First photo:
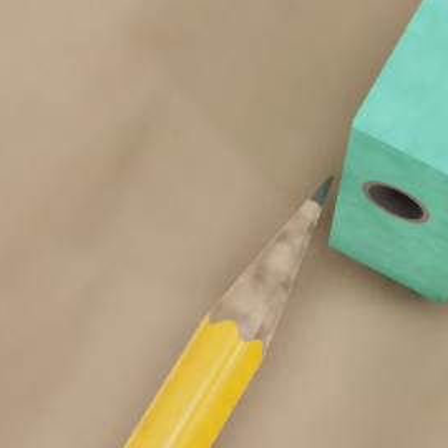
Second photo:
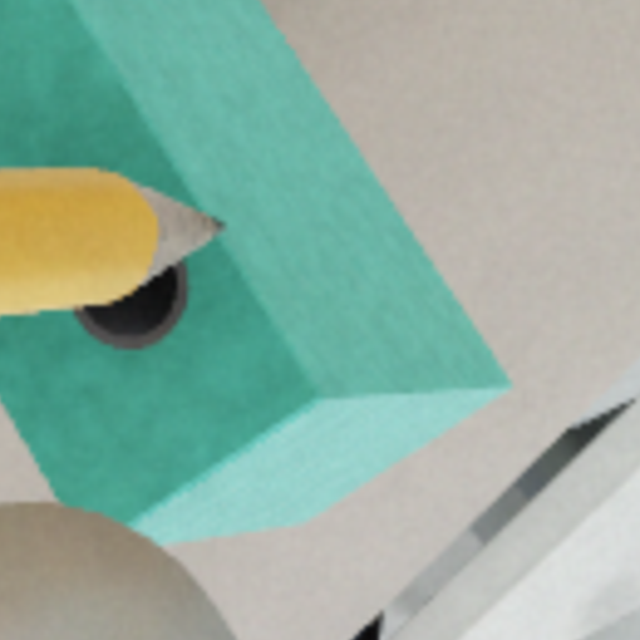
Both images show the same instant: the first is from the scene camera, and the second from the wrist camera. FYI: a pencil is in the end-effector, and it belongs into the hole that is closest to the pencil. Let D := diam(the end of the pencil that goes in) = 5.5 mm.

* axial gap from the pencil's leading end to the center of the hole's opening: 1 mm
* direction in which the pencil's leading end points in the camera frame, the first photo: [0.51, -0.84, 0.20]
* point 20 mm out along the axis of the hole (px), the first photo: (303, 367)
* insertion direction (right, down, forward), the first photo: [0.50, -0.86, 0.14]
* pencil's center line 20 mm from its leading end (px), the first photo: (234, 335)
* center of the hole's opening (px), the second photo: (127, 283)
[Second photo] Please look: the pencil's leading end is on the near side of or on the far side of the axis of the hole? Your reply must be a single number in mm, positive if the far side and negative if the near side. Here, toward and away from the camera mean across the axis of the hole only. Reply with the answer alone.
-6
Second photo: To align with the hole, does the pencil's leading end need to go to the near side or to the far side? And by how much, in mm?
6 mm to the far side
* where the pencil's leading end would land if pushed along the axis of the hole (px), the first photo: (335, 169)
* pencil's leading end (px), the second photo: (221, 226)
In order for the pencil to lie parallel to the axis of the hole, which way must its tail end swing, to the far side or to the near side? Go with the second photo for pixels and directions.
far side
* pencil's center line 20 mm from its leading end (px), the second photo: (95, 235)
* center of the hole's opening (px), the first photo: (395, 202)
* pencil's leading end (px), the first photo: (331, 176)
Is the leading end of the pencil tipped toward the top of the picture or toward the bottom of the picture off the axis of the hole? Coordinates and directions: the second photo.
up
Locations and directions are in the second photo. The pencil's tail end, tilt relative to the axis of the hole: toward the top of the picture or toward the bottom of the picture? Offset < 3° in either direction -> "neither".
neither
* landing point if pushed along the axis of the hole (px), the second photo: (226, 227)
